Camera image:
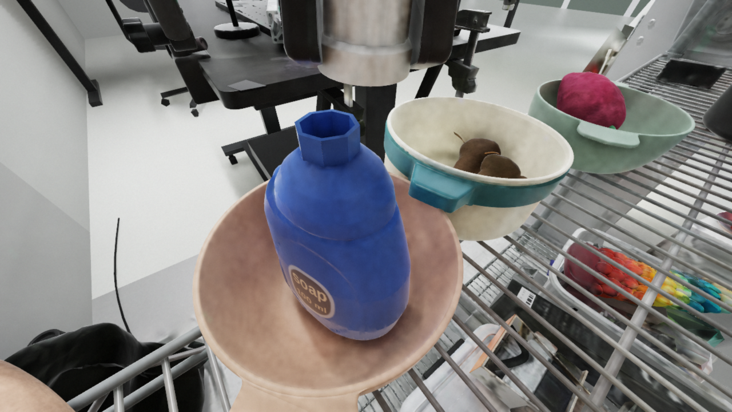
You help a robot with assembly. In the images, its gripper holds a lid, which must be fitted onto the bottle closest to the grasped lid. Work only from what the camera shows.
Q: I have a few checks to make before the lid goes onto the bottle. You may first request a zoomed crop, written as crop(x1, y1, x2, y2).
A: crop(270, 0, 470, 200)
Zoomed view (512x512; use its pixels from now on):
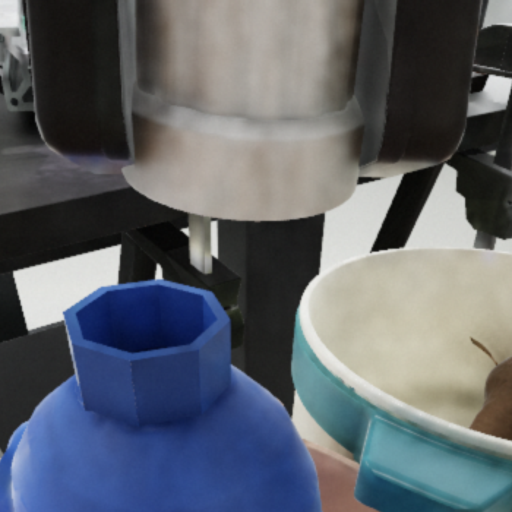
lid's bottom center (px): (239, 175)
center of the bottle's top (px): (146, 314)
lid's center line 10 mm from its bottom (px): (246, 58)
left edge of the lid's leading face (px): (120, 169)
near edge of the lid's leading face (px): (249, 222)
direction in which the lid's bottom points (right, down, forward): [-0.07, 0.68, 0.73]
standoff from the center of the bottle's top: 14.0 mm
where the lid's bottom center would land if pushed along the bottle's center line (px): (239, 302)
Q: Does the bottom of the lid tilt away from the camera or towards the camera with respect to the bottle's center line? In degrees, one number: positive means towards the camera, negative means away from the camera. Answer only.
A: -1
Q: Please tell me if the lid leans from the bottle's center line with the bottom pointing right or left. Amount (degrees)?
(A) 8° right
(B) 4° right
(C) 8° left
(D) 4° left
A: D
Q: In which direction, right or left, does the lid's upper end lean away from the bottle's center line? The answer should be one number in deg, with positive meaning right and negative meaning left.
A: 4
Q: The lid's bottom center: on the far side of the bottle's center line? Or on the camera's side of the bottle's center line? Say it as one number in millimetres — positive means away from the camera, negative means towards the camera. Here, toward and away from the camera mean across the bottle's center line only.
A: 2.4
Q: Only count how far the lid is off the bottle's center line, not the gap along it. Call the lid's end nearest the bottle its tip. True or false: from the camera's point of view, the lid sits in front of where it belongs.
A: False
